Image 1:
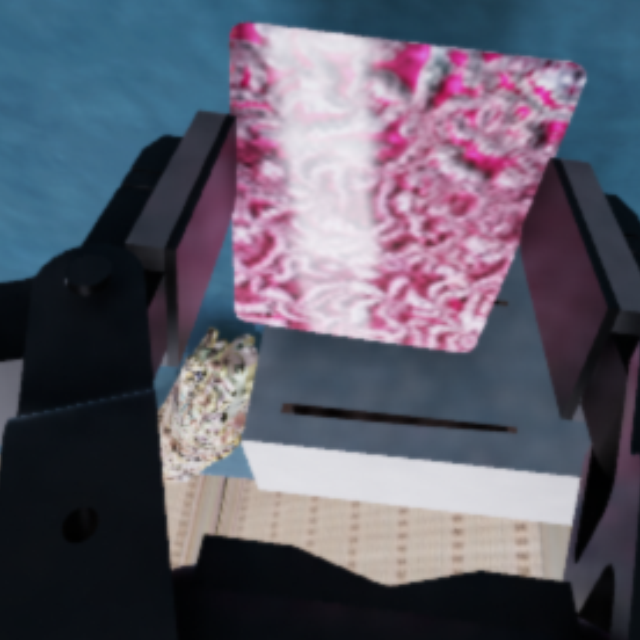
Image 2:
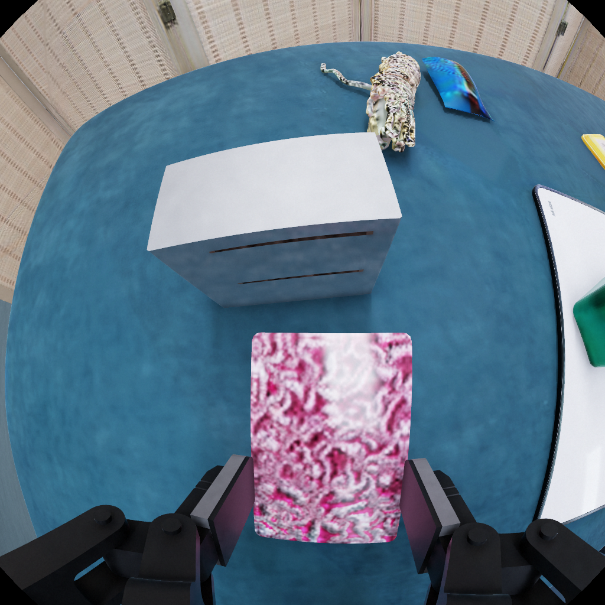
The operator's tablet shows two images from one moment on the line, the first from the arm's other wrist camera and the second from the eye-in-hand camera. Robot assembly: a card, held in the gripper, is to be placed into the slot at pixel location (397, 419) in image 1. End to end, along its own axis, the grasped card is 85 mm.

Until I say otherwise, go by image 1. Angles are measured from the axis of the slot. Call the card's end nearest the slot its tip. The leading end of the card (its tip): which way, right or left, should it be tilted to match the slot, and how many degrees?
Right, 6°
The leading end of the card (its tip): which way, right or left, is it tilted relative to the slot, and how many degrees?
Left, 6°
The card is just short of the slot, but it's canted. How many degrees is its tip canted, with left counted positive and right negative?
+6°
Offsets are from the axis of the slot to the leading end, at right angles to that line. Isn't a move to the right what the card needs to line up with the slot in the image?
Yes
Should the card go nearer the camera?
Yes
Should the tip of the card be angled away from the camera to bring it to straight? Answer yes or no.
yes
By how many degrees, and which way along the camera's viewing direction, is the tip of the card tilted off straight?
6° toward the camera
